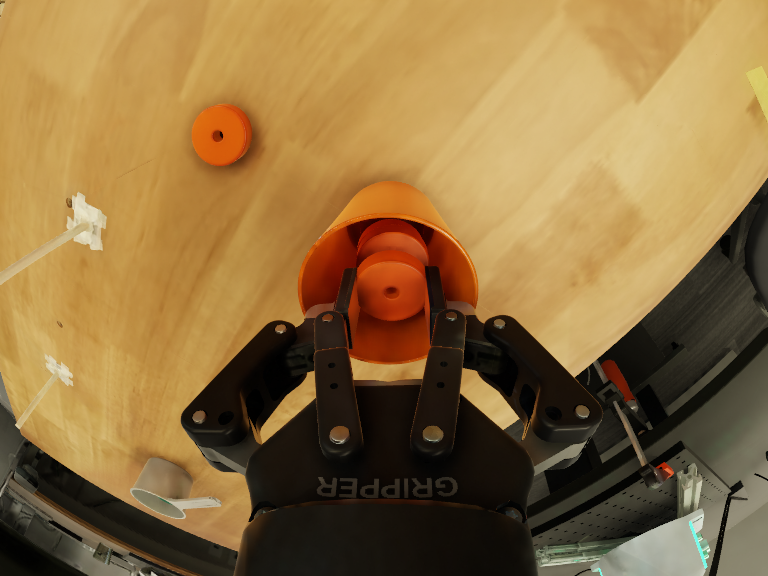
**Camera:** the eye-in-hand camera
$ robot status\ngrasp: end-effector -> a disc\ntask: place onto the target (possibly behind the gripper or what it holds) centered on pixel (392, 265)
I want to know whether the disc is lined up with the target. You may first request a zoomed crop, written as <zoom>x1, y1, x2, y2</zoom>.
<zoom>320, 220, 460, 360</zoom>
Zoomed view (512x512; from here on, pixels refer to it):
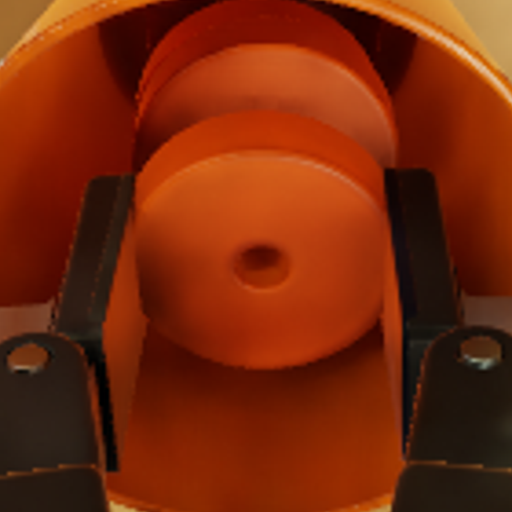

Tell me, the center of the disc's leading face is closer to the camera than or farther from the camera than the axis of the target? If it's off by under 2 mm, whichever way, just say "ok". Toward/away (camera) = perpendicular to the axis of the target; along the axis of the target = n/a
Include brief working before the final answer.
Leading end at (262, 221), target at (265, 167)
Gap along the axis ≈ 3.3 mm
Pushed straight on, it lands at (263, 209)
Its miss has a component of 42.0 px farther from the camera
Scale that way ≈ 6.29 px/mm
Offset = 42.0 / 6.29 = 6.7 mm
Answer: farther

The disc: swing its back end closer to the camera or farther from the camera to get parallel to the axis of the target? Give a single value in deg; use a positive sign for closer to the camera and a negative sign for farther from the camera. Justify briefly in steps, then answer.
If it were straight, the disc would be seen about 32° from end-on
It's seen about 37° from end-on
Its back end leans 37 - 32 = 5° farther from the camera, so its leading end points closer to the camera
Answer: 5

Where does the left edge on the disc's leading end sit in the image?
(127, 220)

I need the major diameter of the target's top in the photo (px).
270 px

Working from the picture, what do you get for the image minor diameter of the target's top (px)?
234 px

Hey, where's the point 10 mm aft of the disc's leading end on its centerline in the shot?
(262, 268)

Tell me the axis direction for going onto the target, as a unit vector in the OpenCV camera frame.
[0.03, -0.54, 0.84]

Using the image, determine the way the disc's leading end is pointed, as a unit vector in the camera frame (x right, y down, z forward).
[0.02, -0.62, 0.78]
